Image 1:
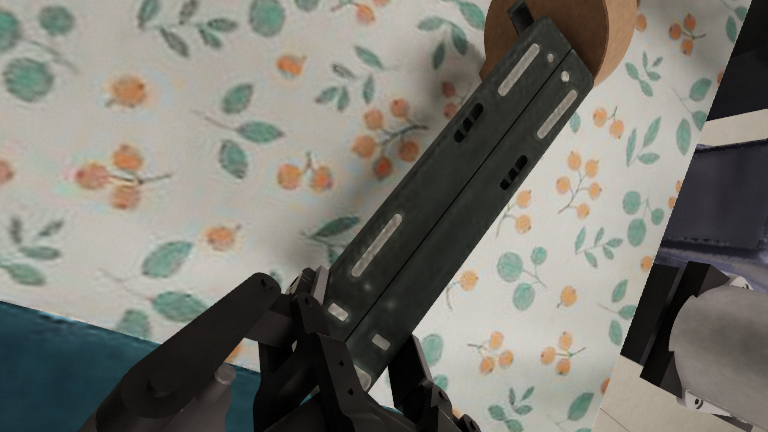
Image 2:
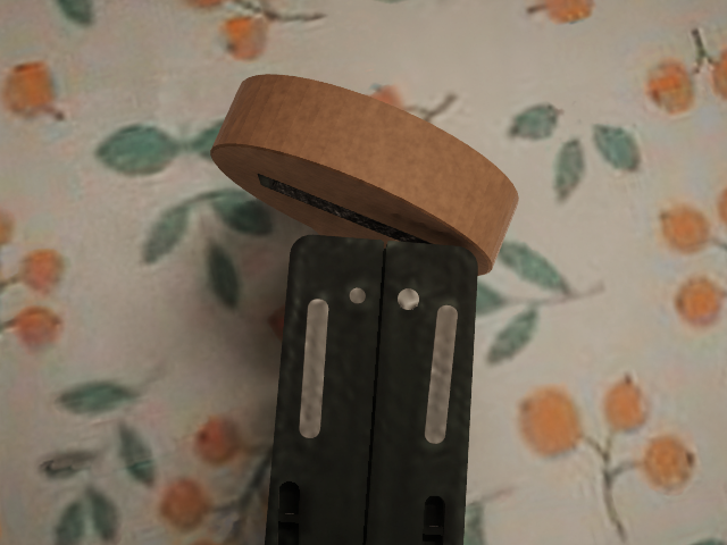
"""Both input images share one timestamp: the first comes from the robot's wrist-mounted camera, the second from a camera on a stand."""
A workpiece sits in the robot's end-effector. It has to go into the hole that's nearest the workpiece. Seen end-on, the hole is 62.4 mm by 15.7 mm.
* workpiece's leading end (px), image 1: (563,52)
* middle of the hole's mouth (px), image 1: (533,46)
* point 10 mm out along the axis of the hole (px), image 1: (524,51)
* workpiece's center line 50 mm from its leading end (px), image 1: (523,104)
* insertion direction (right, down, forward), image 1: [0.83, -0.53, 0.17]
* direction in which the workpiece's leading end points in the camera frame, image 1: [0.62, -0.77, 0.14]
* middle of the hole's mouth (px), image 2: (349,215)
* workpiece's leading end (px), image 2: (384,244)
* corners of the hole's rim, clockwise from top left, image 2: (267,177), (432,244), (429,252), (270,188)
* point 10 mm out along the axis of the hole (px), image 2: (338,241)
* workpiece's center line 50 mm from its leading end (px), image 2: (373,396)
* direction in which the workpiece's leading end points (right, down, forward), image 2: [0.07, -0.98, 0.19]
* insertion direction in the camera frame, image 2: [0.38, -0.91, 0.16]
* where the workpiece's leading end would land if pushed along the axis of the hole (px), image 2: (396,215)
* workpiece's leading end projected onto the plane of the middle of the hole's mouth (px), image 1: (573,46)
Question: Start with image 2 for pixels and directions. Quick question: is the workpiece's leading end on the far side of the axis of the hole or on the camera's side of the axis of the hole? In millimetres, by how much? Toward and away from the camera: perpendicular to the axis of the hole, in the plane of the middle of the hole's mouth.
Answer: camera's side, 28.8 mm
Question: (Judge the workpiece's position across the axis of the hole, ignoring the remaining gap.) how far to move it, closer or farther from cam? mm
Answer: farther, 28.8 mm
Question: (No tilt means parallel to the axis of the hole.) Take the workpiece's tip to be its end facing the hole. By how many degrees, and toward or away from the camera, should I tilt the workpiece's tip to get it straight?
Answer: 3 degrees, toward the camera.
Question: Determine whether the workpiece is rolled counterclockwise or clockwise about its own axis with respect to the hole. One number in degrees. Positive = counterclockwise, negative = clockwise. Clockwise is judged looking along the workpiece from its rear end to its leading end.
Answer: -1
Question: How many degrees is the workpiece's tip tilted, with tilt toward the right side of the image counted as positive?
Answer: -18°
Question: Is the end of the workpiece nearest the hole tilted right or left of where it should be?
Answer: left
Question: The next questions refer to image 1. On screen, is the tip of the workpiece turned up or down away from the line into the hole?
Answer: up
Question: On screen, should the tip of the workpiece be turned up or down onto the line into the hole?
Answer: down
